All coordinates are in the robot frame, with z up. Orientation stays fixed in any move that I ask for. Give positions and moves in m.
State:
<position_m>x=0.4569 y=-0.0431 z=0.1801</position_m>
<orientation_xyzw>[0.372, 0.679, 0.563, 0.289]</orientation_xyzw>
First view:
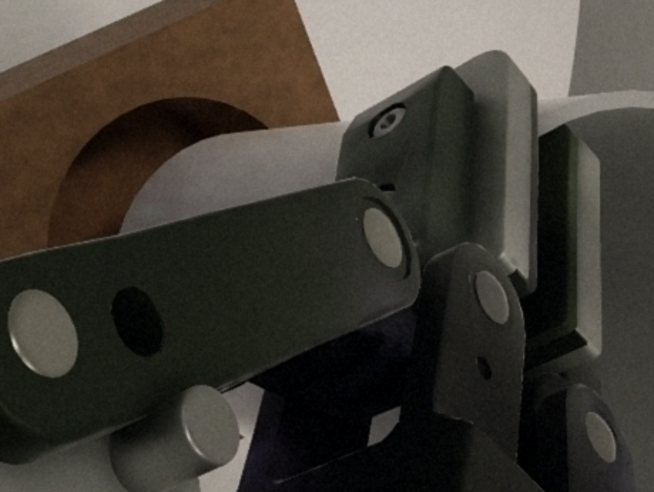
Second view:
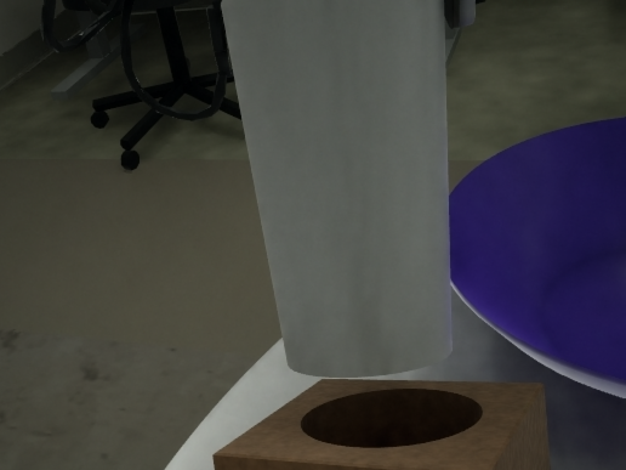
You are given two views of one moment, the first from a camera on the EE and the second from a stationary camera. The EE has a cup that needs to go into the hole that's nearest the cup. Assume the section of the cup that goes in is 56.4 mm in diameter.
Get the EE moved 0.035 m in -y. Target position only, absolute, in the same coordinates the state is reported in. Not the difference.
x=0.4569 y=-0.0781 z=0.1801
